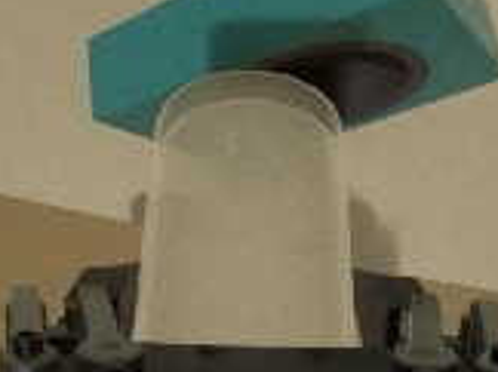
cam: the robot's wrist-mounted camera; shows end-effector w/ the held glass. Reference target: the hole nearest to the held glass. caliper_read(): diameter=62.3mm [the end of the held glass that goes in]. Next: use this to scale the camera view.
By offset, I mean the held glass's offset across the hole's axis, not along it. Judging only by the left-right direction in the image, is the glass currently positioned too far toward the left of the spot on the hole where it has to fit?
Yes
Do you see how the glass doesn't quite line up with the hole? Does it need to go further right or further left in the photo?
It needs to go further right.
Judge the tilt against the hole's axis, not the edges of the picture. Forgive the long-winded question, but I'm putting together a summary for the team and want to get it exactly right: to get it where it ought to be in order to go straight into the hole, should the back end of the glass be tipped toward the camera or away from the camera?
Away
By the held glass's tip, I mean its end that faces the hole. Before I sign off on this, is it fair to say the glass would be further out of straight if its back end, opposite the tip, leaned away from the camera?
No
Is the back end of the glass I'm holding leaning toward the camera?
Yes.
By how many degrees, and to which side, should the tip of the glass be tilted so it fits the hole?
7° to the left
